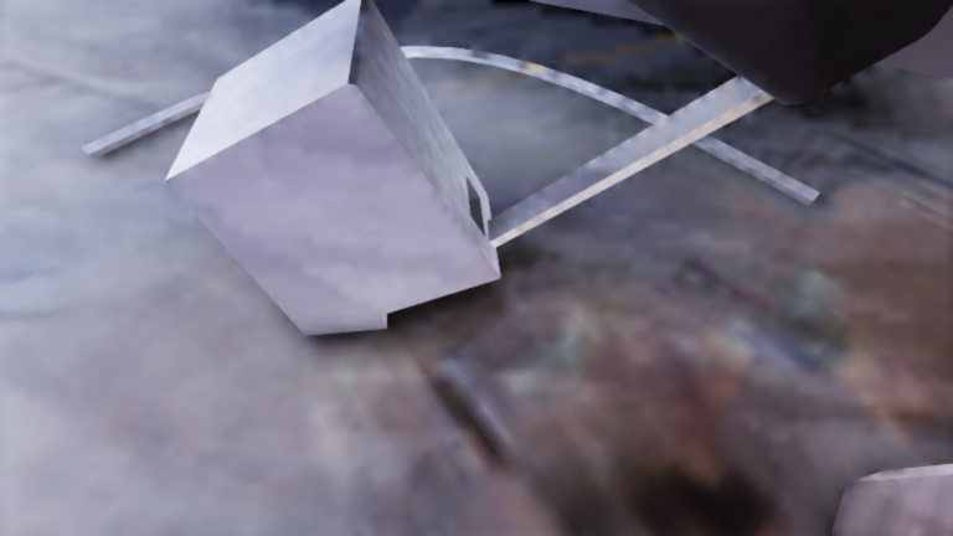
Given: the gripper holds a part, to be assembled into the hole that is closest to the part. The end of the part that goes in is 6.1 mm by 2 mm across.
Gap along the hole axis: 3 mm
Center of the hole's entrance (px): (475, 205)
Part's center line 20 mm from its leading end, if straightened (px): (593, 198)
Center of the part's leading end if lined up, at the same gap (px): (486, 201)
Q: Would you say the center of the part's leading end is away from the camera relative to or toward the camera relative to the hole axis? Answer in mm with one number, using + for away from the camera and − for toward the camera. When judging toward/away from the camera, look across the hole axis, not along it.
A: -7
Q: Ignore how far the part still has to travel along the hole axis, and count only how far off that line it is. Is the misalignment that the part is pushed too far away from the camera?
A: No
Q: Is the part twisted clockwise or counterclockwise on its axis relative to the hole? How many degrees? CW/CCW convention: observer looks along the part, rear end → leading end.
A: 7.9 degrees clockwise
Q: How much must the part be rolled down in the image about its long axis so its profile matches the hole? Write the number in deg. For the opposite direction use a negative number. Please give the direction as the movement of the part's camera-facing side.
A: 7.9
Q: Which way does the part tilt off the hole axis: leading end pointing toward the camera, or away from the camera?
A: Away
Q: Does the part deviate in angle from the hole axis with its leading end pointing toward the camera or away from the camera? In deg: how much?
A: 10.0 degrees away
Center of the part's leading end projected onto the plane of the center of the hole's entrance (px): (479, 238)
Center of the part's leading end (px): (491, 234)
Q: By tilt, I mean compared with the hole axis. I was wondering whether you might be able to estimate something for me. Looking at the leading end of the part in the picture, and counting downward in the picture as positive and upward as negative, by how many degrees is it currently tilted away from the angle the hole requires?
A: +9.1°
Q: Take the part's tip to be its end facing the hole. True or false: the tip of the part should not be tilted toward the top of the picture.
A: False
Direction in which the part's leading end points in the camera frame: [-0.80, 0.40, 0.45]
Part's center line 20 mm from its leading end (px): (586, 182)
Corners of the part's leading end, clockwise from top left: (487, 220), (493, 226), (494, 247), (488, 242)
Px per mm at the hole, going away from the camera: 1.1
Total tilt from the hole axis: 13.4 degrees
